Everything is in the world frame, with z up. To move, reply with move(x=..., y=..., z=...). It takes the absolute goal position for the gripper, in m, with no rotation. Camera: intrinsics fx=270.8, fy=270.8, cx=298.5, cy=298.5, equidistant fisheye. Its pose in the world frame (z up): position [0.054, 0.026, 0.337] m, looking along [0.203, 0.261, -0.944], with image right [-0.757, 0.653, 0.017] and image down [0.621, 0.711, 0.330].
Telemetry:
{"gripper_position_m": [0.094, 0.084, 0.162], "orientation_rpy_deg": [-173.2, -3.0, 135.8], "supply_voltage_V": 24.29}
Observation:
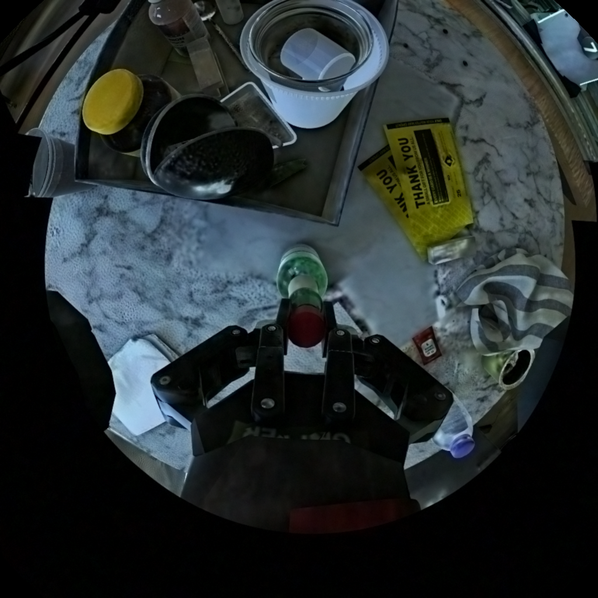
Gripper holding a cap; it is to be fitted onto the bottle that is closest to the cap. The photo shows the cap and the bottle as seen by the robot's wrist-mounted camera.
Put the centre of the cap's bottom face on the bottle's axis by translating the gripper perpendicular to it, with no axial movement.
move(x=0.092, y=0.081, z=0.162)

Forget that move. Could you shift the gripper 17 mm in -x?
move(x=0.077, y=0.084, z=0.162)
